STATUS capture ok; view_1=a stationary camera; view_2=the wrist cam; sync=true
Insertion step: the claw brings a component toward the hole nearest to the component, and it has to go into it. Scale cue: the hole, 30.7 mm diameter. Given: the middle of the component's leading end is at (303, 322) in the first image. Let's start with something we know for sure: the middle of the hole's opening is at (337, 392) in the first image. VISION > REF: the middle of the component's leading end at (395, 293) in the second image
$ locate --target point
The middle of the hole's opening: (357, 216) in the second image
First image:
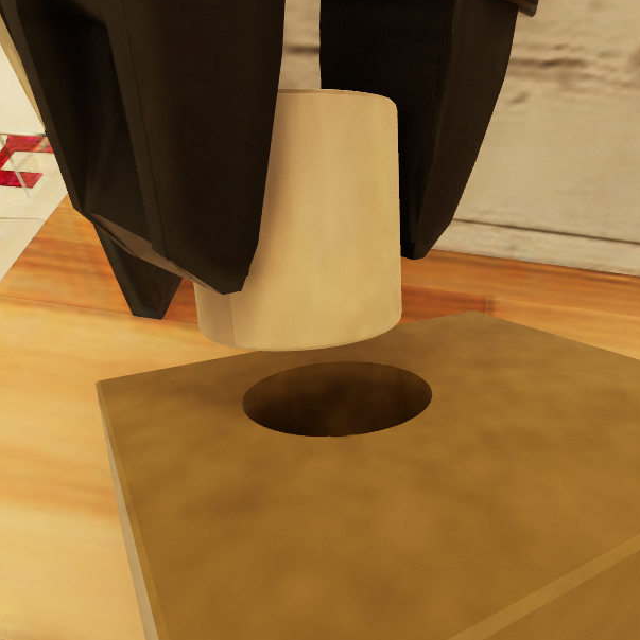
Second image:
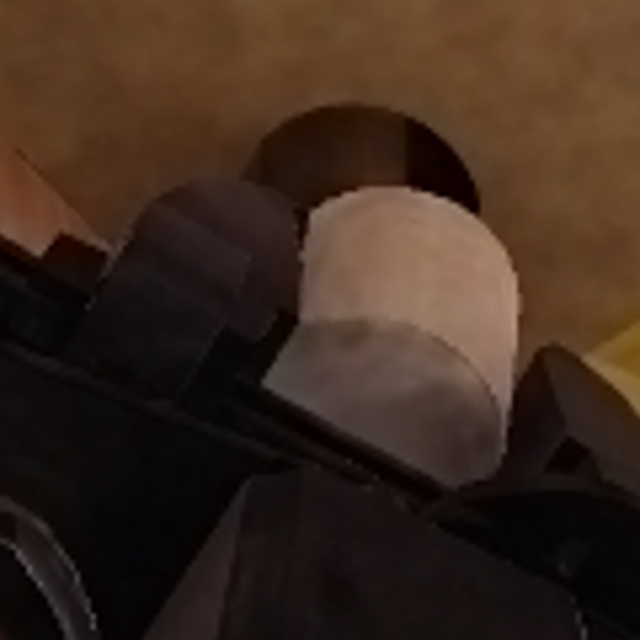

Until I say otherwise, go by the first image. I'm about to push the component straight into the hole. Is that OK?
Not yet. Move the component 5 mm to the right and 5 mm further from the camera. Then slide it straight in.
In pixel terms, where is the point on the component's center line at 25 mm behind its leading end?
(290, 144)
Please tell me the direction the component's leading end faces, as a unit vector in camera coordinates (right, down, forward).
[0.04, 0.96, 0.26]
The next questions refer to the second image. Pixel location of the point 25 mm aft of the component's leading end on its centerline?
(367, 409)
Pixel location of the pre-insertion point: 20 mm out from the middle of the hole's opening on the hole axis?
(334, 293)
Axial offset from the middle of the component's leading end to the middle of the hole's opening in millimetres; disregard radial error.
14 mm
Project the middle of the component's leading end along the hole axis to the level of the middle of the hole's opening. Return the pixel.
(406, 241)
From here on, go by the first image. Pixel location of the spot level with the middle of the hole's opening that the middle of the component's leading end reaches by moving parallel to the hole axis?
(308, 407)
